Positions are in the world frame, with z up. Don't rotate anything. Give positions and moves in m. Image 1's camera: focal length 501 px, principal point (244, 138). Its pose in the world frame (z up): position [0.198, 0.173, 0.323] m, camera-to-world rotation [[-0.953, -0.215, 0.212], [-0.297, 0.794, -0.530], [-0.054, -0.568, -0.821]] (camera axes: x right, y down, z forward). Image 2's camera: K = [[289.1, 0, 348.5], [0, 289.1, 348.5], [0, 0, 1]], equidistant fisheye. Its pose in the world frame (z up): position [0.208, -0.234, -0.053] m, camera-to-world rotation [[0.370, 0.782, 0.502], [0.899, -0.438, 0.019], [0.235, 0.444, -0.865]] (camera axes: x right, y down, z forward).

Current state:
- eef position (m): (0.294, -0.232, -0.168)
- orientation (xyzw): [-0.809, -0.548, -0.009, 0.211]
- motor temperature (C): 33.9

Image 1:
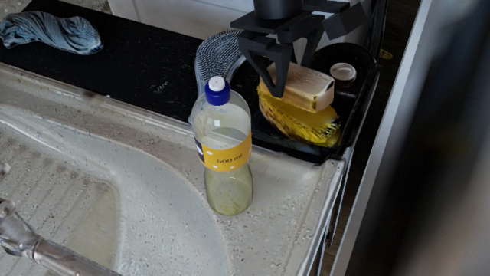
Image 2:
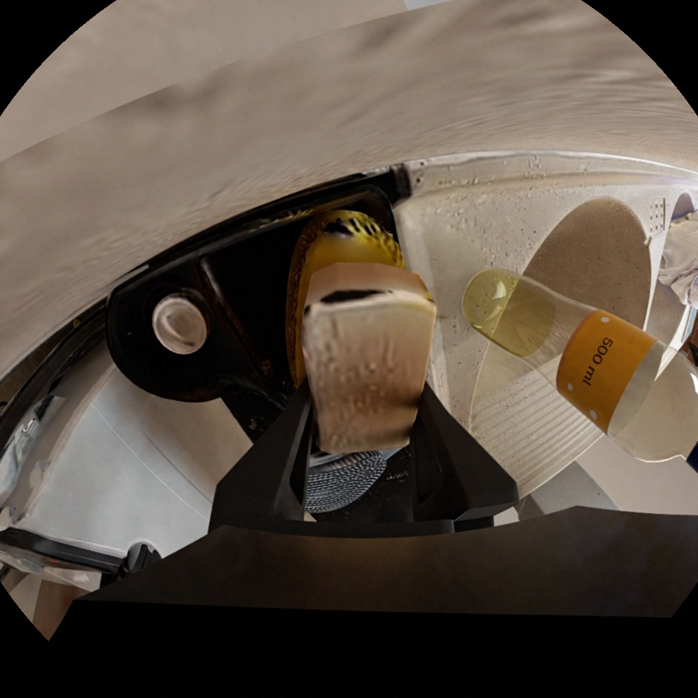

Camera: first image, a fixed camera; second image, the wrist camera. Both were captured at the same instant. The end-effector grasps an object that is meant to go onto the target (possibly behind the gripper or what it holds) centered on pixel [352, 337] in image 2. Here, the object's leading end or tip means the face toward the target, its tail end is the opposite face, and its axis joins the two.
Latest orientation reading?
[-0.809, -0.548, -0.009, 0.211]

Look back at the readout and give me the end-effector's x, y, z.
(0.294, -0.232, -0.168)
